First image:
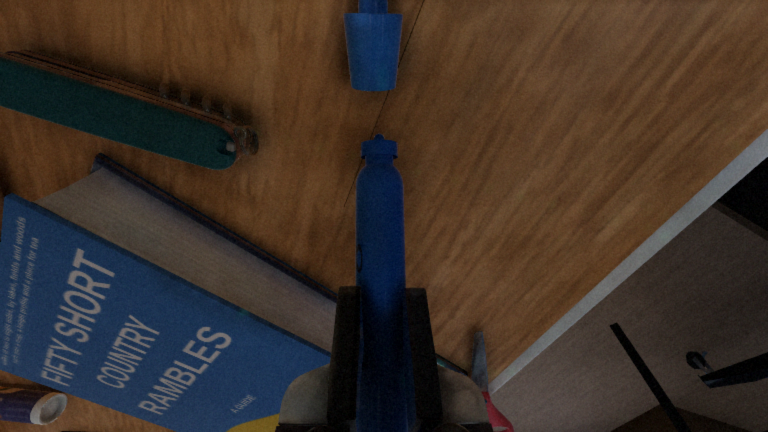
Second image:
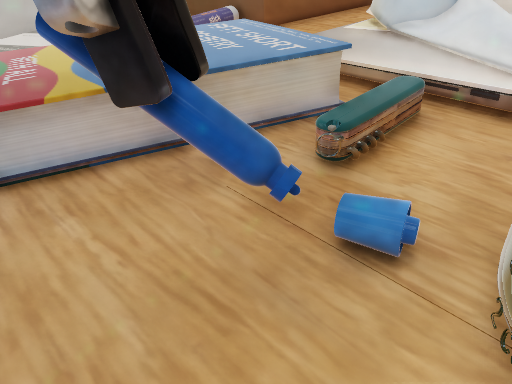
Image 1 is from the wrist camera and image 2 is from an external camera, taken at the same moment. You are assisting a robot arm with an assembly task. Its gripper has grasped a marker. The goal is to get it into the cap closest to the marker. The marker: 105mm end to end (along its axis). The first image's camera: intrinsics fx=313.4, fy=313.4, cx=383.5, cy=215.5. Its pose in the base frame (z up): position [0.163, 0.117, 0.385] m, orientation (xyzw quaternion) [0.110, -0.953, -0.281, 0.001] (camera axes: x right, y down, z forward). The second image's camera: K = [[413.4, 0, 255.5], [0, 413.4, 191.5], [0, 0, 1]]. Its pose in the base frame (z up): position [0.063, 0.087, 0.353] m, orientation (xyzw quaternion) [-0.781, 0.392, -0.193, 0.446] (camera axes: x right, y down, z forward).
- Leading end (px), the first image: [379, 133]
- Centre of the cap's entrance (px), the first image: [373, 87]
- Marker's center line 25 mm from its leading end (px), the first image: [379, 205]
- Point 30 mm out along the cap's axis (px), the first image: [374, 167]
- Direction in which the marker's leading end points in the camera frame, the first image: [-0.01, -1.00, -0.01]
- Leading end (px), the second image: [299, 193]
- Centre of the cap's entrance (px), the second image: [340, 214]
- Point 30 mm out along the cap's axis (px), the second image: [261, 196]
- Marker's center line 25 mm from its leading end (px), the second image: [240, 150]
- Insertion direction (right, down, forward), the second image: [0.89, 0.20, -0.40]
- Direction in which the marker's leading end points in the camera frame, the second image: [0.80, 0.59, -0.02]
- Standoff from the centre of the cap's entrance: 14.1 mm
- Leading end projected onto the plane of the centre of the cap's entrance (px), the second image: [339, 202]
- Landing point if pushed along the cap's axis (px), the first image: [379, 91]
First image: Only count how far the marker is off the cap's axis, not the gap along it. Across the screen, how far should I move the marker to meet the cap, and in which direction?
1.9 mm to the left
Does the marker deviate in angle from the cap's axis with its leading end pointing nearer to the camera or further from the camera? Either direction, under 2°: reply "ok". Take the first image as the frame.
Further
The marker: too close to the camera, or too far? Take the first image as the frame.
Too close
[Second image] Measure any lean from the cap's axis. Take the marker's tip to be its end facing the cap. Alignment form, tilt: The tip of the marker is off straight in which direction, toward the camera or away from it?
The tip is off straight by 22° away from the camera.
